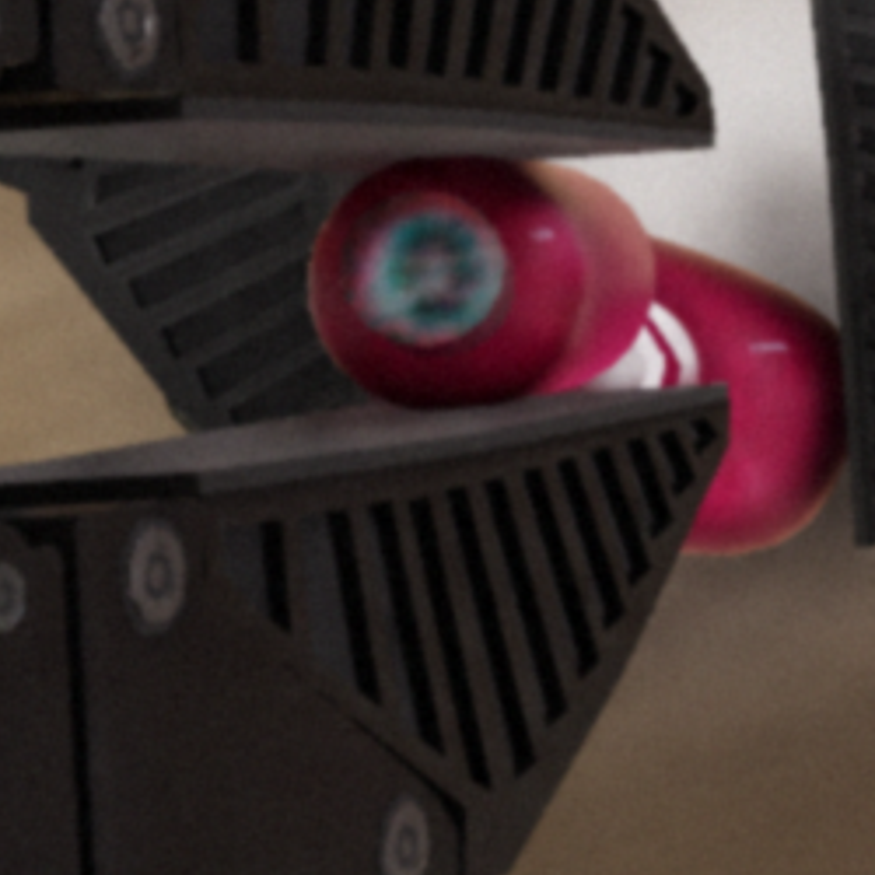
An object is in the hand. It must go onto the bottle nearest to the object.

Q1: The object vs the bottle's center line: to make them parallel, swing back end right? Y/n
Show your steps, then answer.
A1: Leading end at [535, 278]
30 mm back along its center line: [456, 282]
If it were straight, that would be at [438, 247]
The difference has a component of 18.7 px right
At about 15.64 px/mm, that's 18.7 / 15.64 = 1.2 mm
Its back end leans asin(1.2 / 30) = 2° that way, so its leading end points left
=> No
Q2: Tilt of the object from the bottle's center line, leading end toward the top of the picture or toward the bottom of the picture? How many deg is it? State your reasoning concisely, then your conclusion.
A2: Leading end at [535, 278]
30 mm back along its center line: [456, 282]
If it were straight, that would be at [438, 247]
The difference has a component of 34.3 px toward the bottom of the picture
At about 14.77 px/mm, that's 34.3 / 14.77 = 2.3 mm
Its back end leans asin(2.3 / 30) = 4° that way, so its leading end points toward the top of the picture
=> 4° up
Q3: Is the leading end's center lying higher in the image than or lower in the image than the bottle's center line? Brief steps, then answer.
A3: Leading end at [535, 278], bottle at [584, 373]
Gap along the axis ≈ 31.1 mm
Pushed straight on, it lands at [612, 302]
Its miss has a component of 71.8 px toward the top of the picture
Scale that way ≈ 11.36 px/mm
Offset = 71.8 / 11.36 = 6.3 mm
=> Higher
